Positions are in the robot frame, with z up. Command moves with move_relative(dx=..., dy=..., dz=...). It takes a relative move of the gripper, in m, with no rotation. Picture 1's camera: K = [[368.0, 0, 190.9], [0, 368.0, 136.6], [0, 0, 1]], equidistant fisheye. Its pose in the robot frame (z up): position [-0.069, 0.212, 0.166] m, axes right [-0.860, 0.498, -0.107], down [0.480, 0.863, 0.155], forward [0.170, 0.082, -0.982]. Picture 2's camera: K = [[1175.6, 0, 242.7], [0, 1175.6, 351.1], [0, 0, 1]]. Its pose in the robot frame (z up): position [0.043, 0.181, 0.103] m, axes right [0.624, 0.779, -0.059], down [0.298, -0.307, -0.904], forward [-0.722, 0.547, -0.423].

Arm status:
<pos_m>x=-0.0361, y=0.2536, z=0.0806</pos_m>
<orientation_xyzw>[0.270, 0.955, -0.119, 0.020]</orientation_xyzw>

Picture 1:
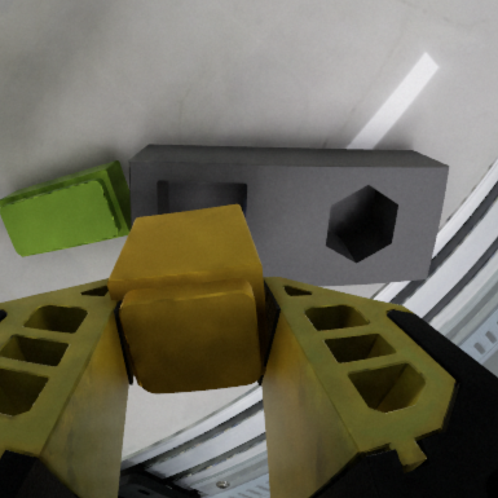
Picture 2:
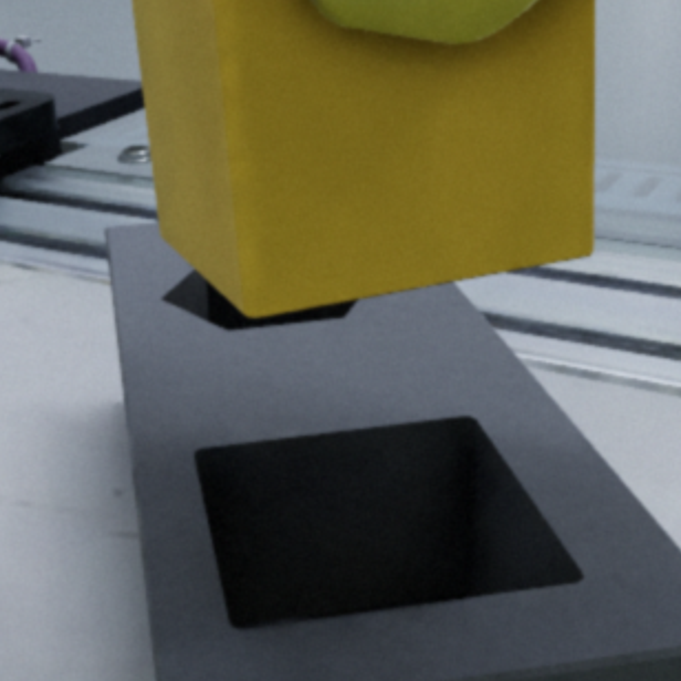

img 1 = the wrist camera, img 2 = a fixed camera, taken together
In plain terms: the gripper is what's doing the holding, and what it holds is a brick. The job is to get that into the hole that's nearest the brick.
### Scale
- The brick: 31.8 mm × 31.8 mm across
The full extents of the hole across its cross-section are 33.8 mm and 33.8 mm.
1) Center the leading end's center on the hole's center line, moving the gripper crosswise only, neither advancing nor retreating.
move_relative(dx=0.0007, dy=0.0002, dz=0.0000)
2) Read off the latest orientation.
[0.270, 0.955, -0.119, 0.020]
